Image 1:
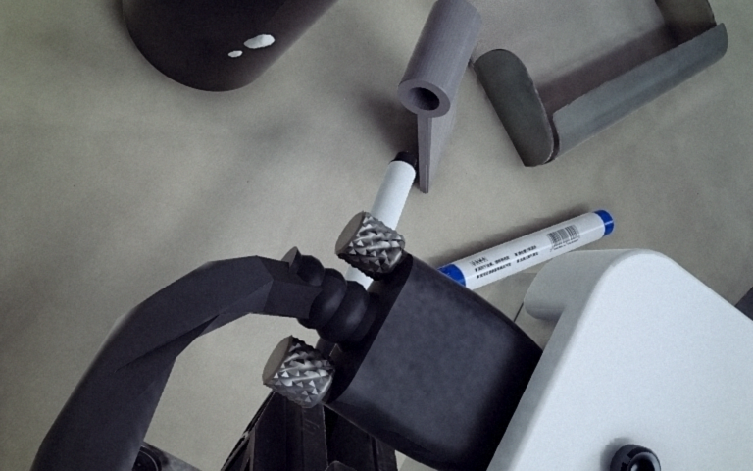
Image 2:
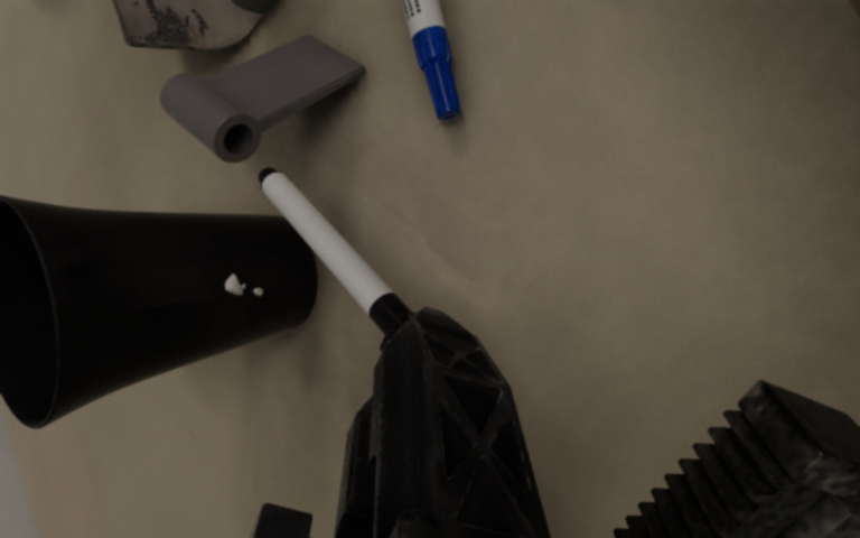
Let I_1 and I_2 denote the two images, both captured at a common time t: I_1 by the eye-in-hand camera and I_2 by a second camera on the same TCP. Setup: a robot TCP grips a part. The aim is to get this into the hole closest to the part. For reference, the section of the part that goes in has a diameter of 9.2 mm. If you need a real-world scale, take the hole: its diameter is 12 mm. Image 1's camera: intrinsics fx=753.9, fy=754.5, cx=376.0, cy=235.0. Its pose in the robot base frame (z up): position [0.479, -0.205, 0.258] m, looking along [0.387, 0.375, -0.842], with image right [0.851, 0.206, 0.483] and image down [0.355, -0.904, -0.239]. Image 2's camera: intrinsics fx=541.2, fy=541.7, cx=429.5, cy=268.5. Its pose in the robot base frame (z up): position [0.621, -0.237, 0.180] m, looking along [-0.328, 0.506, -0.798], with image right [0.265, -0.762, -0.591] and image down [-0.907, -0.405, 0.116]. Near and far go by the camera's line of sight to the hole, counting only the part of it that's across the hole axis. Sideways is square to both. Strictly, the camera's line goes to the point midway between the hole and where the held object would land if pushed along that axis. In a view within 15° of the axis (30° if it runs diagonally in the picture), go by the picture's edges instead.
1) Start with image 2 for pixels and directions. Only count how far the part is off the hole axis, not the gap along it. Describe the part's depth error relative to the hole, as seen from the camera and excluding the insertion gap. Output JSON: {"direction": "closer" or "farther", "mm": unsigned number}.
{"direction": "closer", "mm": 6.0}
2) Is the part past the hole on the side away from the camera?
No
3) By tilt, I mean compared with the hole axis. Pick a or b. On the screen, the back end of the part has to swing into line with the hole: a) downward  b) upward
b
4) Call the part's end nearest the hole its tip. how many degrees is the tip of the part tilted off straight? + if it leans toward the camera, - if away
-6°
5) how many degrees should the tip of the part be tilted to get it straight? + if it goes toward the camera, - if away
+6°
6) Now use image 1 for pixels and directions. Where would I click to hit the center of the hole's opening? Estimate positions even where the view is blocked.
[423, 99]
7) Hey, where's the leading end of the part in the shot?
[406, 158]
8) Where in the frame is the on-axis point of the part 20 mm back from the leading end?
[388, 204]
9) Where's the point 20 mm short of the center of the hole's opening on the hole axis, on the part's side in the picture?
[405, 143]
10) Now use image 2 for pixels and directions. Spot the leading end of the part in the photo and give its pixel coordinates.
[267, 176]
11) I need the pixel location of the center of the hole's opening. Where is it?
[238, 139]
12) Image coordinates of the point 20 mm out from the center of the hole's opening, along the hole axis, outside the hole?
[269, 163]
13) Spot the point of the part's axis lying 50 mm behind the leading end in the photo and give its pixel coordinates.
[342, 260]
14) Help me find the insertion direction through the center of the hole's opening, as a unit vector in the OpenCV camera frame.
[-0.71, -0.54, 0.45]
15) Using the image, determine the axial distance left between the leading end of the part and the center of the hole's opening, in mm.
29.6 mm
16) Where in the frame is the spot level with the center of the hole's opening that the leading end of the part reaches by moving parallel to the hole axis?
[221, 139]
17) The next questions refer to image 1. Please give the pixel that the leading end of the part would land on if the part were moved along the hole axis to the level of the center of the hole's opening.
[433, 90]
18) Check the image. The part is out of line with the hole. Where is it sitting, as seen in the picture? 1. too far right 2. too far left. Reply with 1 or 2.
1
